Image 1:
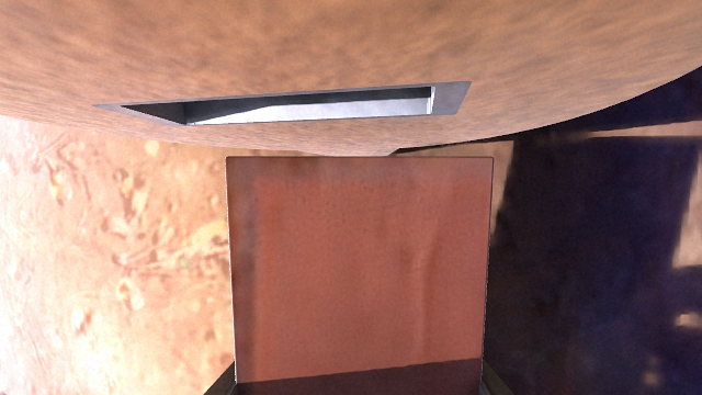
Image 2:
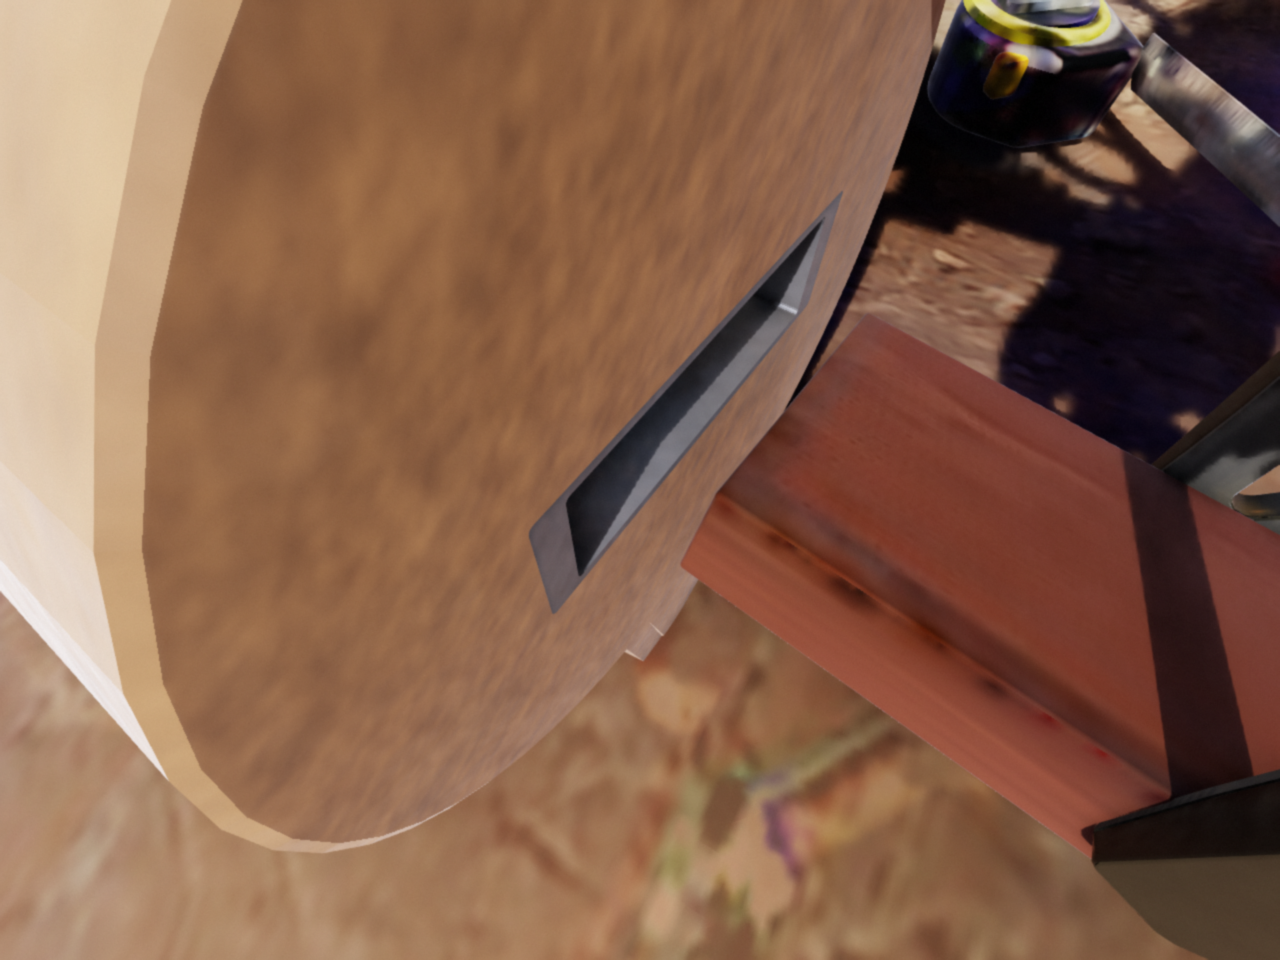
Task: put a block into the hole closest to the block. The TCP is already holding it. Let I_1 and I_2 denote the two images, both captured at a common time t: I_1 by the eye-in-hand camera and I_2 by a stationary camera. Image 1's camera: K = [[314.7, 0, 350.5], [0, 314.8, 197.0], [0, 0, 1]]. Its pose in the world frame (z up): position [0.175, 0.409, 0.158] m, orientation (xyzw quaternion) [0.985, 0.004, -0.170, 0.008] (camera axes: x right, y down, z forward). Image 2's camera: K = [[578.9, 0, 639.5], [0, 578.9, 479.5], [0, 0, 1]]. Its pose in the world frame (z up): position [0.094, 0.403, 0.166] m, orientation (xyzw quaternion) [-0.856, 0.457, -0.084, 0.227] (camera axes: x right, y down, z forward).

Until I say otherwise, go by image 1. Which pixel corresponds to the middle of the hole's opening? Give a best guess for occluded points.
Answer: (280, 110)

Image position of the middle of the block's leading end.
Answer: (358, 156)

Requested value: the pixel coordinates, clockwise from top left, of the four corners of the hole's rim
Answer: (118, 105), (435, 86), (430, 114), (184, 124)

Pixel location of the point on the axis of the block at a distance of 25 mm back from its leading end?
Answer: (358, 251)

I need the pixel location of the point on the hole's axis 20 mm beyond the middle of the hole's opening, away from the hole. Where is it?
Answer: (280, 204)

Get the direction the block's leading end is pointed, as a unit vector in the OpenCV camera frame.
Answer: [0.00, -0.99, -0.13]

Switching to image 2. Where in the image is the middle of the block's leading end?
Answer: (784, 422)

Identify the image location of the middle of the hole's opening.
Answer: (713, 381)

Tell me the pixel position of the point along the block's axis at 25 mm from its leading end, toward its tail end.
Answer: (918, 504)

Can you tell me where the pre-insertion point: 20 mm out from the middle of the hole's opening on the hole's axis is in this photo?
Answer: (846, 447)

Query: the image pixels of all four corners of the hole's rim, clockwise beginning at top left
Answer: (826, 214), (797, 313), (579, 578), (565, 500)

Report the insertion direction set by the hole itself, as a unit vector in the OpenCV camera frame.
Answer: [-0.82, -0.48, 0.31]

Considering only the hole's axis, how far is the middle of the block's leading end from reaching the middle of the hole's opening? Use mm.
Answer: 8.2 mm

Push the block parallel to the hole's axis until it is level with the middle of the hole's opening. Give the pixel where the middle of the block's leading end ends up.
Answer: (742, 401)

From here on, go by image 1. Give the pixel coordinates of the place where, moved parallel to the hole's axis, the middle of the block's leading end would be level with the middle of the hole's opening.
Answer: (358, 124)

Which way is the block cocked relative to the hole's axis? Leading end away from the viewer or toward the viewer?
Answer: toward

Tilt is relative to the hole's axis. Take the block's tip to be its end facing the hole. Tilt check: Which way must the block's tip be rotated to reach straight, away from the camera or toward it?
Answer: The tip must be rotated 6° away from the camera.

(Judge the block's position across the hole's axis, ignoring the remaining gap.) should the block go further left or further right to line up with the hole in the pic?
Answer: further left

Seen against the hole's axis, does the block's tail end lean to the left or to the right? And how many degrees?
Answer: 1° right

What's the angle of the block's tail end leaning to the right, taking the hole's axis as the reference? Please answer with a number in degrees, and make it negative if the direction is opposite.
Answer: 1

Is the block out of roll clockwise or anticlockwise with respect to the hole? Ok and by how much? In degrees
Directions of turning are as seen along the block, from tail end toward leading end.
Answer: 12° clockwise

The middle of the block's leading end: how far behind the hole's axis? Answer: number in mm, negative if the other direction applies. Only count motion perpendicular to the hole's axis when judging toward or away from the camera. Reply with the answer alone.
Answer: 11.9

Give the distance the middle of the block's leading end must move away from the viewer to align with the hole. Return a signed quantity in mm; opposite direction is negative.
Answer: -11.9

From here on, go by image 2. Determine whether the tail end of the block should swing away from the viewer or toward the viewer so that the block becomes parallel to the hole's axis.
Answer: toward

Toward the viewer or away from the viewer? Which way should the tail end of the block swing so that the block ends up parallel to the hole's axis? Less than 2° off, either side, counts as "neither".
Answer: toward
